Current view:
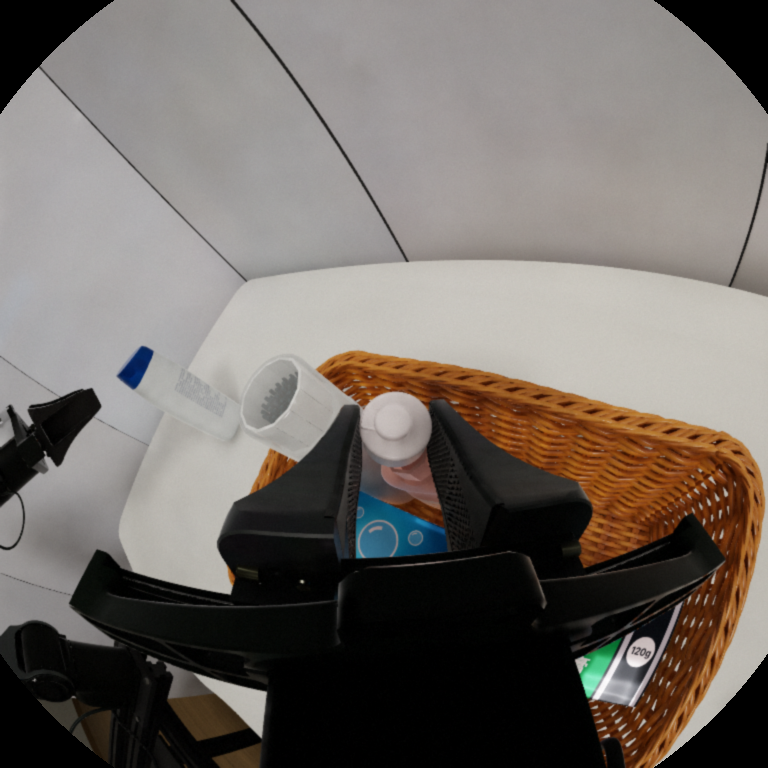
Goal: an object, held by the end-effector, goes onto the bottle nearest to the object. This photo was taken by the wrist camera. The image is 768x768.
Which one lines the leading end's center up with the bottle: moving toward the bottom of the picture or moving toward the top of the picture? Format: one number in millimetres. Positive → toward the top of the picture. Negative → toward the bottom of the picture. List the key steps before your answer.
Leading end at (394, 435), bottle at (405, 451)
Gap along the axis ≈ 11.4 mm
Pushed straight on, it lands at (406, 445)
Its miss has a component of 5.8 px toward the top of the picture
Scale that way ≈ 2.25 px/mm
Offset = 5.8 / 2.25 = 2.6 mm
Final answer: -2.6

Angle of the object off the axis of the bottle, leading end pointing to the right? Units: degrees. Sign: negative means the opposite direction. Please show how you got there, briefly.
Leading end at (394, 435)
10 mm back along its center line: (395, 428)
If it were straight, that would be at (383, 426)
The difference has a component of 11.1 px to the right
At about 2.57 px/mm, that's 11.1 / 2.57 = 4.3 mm
Its tail end leans asin(4.3 / 10) = 25° that way, so its leading end points to the left
Final answer: -25

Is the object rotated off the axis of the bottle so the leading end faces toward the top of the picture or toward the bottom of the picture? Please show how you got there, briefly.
Leading end at (394, 435)
10 mm back along its center line: (395, 428)
If it were straight, that would be at (383, 426)
The difference has a component of 3.1 px toward the bottom of the picture
At about 2.54 px/mm, that's 3.1 / 2.54 = 1.2 mm
Its tail end leans asin(1.2 / 10) = 7° that way, so its leading end points toward the top of the picture
Final answer: Up

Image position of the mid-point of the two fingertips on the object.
(394, 422)

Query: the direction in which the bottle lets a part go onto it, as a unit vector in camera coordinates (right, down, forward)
[0.44, 0.47, 0.76]

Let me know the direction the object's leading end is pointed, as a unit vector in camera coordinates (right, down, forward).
[0.01, 0.42, 0.91]

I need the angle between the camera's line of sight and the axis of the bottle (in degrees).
29 degrees

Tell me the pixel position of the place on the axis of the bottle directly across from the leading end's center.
(394, 442)
